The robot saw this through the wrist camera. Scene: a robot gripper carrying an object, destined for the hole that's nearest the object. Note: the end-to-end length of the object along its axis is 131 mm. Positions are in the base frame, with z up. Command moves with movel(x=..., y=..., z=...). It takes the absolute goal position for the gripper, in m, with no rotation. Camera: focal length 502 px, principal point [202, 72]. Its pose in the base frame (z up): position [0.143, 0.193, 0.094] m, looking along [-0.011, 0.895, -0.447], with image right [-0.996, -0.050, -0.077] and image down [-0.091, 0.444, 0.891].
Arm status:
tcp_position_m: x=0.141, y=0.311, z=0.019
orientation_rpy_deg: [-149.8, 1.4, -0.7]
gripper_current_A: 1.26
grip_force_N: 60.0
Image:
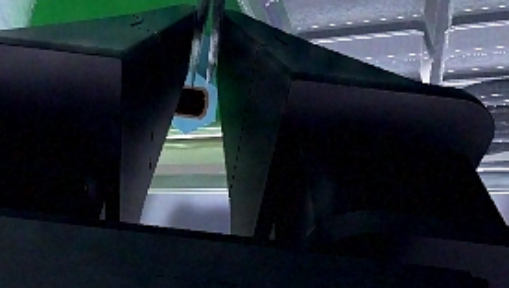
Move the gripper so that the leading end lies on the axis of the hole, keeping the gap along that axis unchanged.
movel(x=0.145, y=0.314, z=0.025)
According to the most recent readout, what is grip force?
60.0 N
